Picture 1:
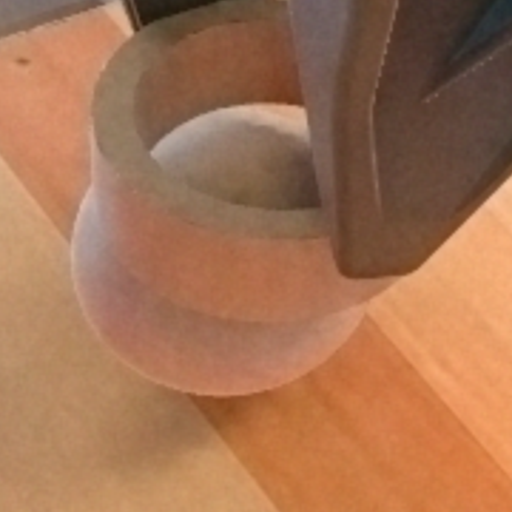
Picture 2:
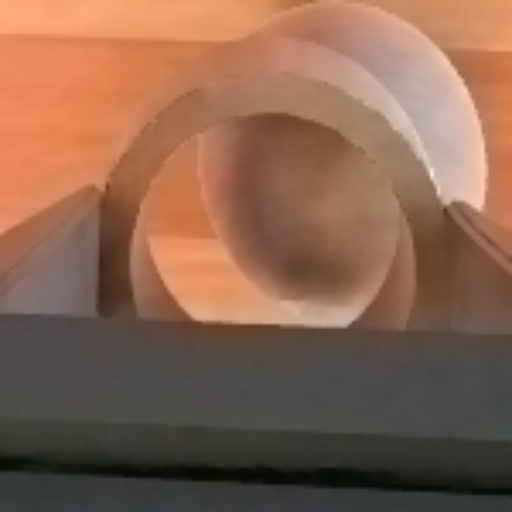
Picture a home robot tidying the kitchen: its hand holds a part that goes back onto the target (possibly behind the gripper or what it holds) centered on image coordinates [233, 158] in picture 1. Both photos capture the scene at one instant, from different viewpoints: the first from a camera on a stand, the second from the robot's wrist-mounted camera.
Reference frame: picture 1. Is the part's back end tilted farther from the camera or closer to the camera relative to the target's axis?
farther
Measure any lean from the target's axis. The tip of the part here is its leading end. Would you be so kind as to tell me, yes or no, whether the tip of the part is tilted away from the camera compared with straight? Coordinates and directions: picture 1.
No
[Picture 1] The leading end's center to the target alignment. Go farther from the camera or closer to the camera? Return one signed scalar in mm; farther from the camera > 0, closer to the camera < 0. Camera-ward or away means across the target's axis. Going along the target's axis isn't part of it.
+8.3
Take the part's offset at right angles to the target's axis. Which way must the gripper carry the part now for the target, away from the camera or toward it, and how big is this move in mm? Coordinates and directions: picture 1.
Away from the camera, 8.3 mm.
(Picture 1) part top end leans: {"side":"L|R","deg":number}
{"side":"R","deg":2}
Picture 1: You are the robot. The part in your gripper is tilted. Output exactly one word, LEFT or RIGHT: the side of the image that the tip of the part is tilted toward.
LEFT
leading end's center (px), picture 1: (273, 192)
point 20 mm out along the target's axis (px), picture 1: (234, 52)
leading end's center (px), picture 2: (271, 209)
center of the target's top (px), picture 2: (347, 205)
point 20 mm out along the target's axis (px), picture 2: (357, 271)
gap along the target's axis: 3.1 mm
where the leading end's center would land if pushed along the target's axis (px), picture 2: (271, 200)
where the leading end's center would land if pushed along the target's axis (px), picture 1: (273, 207)
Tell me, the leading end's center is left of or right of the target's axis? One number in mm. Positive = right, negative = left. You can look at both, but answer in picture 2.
-9.6
